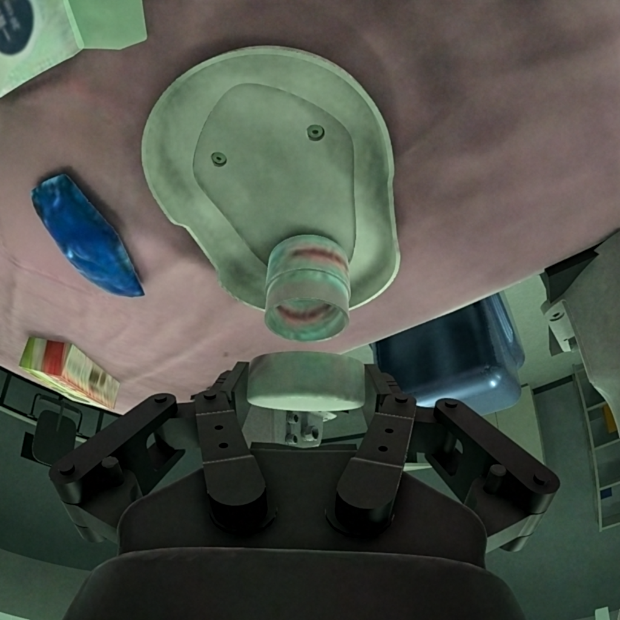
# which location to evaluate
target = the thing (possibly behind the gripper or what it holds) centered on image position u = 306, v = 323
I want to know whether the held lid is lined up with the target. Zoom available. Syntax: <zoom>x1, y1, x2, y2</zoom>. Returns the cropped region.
<zoom>250, 260, 420, 430</zoom>
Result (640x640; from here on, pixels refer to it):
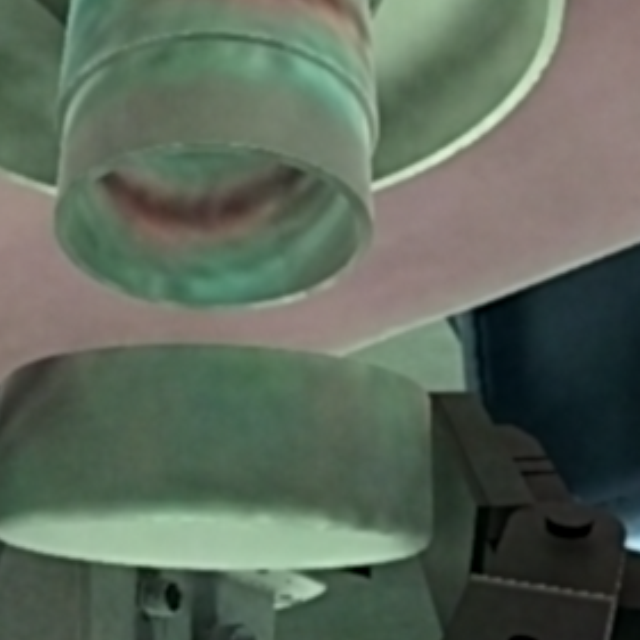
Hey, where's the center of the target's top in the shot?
(212,238)
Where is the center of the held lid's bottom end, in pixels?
(213,403)
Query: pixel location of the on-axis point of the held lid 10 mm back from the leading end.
(211,478)
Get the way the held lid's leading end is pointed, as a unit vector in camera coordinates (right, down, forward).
[0.03, -0.91, 0.41]
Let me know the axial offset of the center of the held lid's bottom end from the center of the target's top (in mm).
25.9
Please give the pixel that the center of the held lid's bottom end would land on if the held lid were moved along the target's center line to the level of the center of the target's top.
(218,231)
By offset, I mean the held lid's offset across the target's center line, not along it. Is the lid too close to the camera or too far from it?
Too close
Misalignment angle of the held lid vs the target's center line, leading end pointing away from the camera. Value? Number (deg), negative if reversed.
-9
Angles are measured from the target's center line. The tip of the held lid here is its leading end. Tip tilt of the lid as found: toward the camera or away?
As found, the tip is tilted 9° toward the camera.
